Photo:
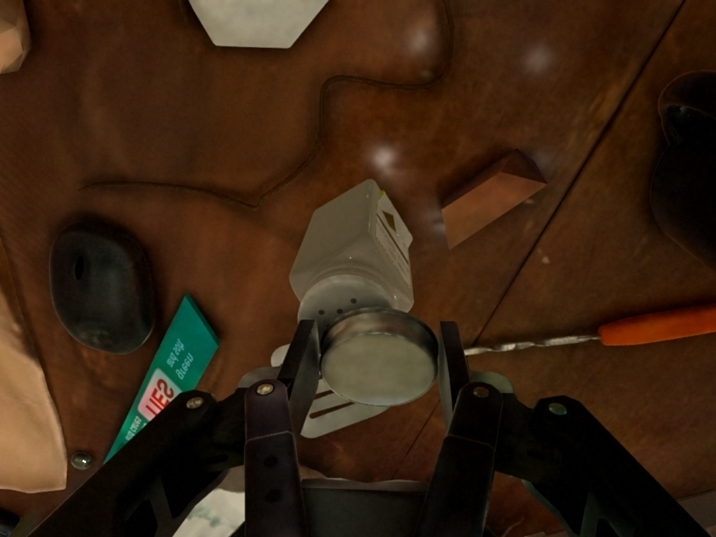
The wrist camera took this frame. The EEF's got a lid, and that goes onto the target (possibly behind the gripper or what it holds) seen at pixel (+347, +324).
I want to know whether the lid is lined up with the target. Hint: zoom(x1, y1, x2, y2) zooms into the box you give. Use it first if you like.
zoom(220, 170, 530, 480)
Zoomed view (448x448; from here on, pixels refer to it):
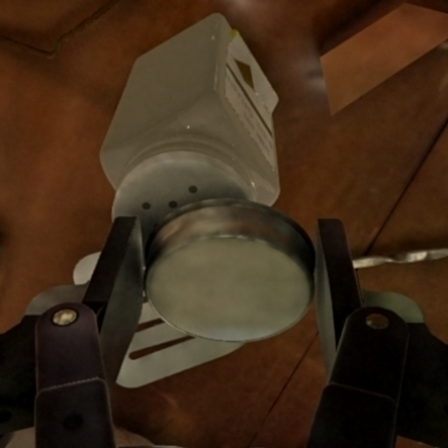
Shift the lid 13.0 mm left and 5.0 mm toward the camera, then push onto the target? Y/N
No. Tilt the lid's rear end 10.2° toward the camera, pivoting on its leading end. Then make that move, and guide it straight on.
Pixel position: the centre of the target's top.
(183, 223)
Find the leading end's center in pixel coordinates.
(229, 259)
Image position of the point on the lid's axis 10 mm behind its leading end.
(228, 289)
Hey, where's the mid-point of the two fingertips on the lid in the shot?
(230, 245)
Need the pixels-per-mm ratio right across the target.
3.7
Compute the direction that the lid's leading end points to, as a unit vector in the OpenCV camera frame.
[0.06, -0.63, 0.78]
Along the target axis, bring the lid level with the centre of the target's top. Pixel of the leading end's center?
(230, 243)
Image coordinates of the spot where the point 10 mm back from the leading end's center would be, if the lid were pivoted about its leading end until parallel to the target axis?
(228, 284)
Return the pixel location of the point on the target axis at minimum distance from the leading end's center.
(181, 239)
